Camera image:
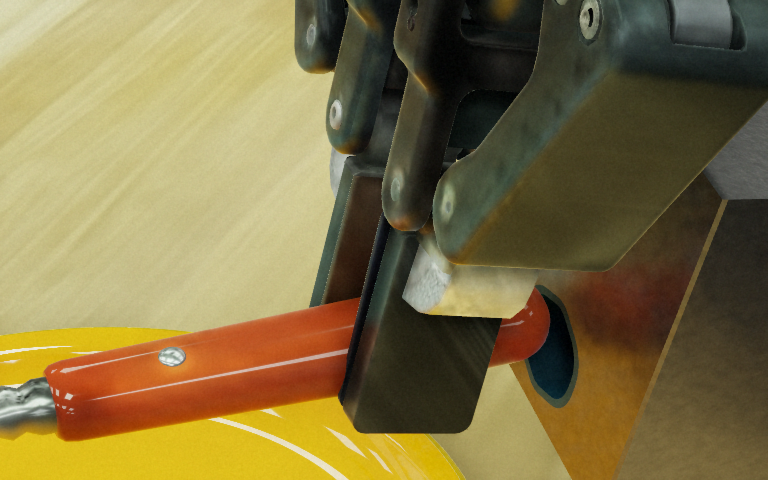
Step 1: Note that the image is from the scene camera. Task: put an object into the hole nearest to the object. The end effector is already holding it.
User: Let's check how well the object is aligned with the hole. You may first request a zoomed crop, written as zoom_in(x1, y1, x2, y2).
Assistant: zoom_in(280, 90, 670, 480)
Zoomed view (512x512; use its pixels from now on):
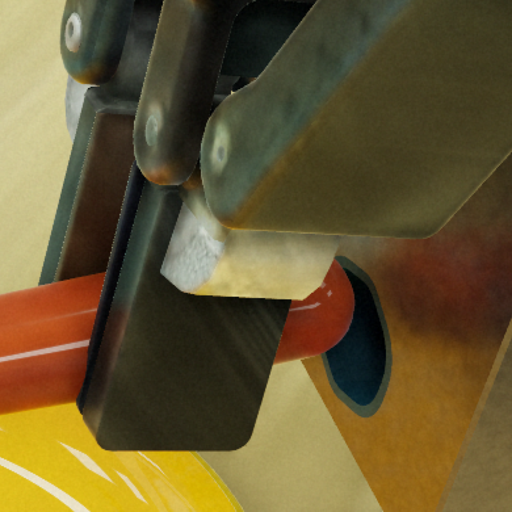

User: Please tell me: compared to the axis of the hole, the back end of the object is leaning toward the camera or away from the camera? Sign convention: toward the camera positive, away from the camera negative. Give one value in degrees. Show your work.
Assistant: If it were straight, the object would be seen about 63° from end-on
It's seen about 69° from end-on
Its back end leans 69 - 63 = 6° away from the camera, so its leading end points toward the camera
Answer: -6

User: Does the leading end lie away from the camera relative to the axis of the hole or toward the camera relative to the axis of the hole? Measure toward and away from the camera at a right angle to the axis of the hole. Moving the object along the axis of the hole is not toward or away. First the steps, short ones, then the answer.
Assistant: Leading end at [346, 287], hole at [351, 335]
Gap along the axis ≈ 2.6 mm
Pushed straight in, it lands at [364, 286]
Its miss has a component of 14.6 px toward the camera
Scale that way ≈ 3.45 px/mm
Offset = 14.6 / 3.45 = 4.2 mm
Answer: toward

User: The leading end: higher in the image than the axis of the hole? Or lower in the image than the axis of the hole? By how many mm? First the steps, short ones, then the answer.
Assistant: Leading end at [346, 287], hole at [351, 335]
Gap along the axis ≈ 2.6 mm
Pushed straight in, it lands at [364, 286]
Its miss has a component of 48.7 px up in the image
Scale that way ≈ 7.5 px/mm
Offset = 48.7 / 7.5 = 6.5 mm
Answer: 6.5 mm higher

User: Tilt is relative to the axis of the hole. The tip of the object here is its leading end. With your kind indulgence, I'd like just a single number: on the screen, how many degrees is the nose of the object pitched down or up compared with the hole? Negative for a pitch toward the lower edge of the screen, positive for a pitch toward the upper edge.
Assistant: +8°

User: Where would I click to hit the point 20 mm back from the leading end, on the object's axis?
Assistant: [205, 315]

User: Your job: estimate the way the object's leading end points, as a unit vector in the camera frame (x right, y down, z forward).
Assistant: [0.94, -0.17, 0.30]
